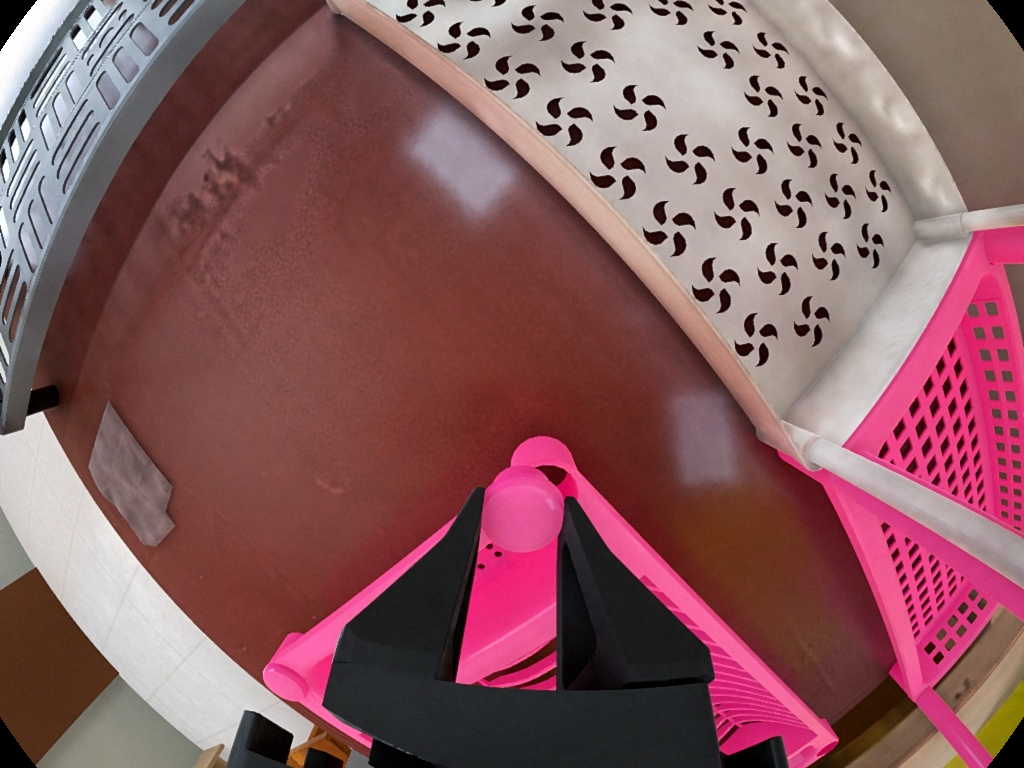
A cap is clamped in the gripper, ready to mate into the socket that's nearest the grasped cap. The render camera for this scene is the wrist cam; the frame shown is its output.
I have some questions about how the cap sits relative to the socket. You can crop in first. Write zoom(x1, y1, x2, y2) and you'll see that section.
zoom(440, 380, 620, 560)
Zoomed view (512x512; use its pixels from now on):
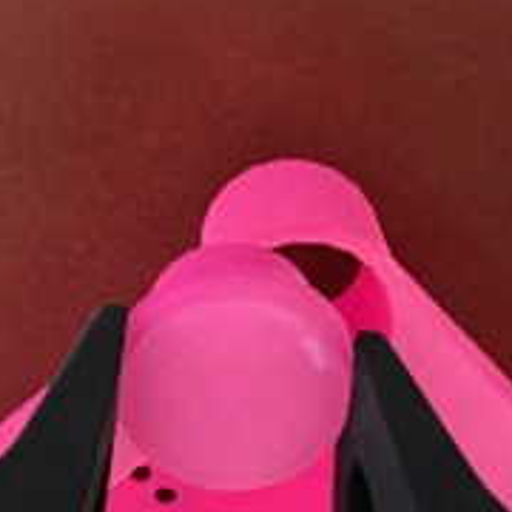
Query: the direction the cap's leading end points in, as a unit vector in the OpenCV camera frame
[0.00, -0.25, 0.97]
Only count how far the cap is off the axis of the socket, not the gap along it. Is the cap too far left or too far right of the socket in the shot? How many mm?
Left, 10 mm
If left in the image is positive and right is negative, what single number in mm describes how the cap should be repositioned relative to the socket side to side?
-10 mm
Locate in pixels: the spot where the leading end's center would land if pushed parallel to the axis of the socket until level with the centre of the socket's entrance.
(231, 312)
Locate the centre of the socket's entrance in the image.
(304, 325)
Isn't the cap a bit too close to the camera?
Yes
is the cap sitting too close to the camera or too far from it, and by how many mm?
too close to the camera, 3 mm
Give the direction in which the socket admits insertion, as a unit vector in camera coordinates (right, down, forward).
[0.01, -0.17, 0.99]
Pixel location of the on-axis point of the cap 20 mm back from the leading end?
(234, 400)
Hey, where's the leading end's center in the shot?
(231, 317)
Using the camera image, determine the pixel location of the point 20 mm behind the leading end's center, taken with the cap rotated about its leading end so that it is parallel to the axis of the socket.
(232, 387)
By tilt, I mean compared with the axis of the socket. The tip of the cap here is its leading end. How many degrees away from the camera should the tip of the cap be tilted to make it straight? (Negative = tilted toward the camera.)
5.0°
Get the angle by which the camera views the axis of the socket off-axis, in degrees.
25.0°
